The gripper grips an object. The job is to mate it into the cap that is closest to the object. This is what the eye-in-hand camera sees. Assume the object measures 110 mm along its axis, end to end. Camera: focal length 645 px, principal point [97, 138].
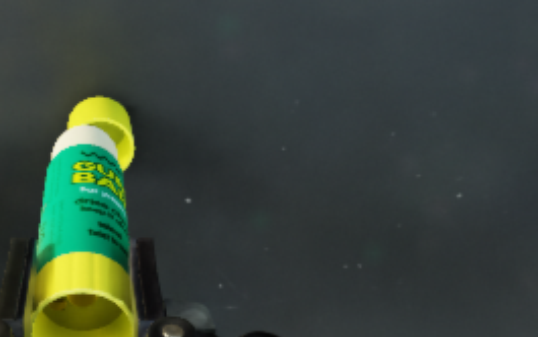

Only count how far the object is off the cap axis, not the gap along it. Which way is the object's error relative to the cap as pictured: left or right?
Left
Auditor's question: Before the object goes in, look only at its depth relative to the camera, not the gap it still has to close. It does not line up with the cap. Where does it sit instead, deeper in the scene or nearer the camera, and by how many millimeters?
Nearer the camera, 9.1 mm
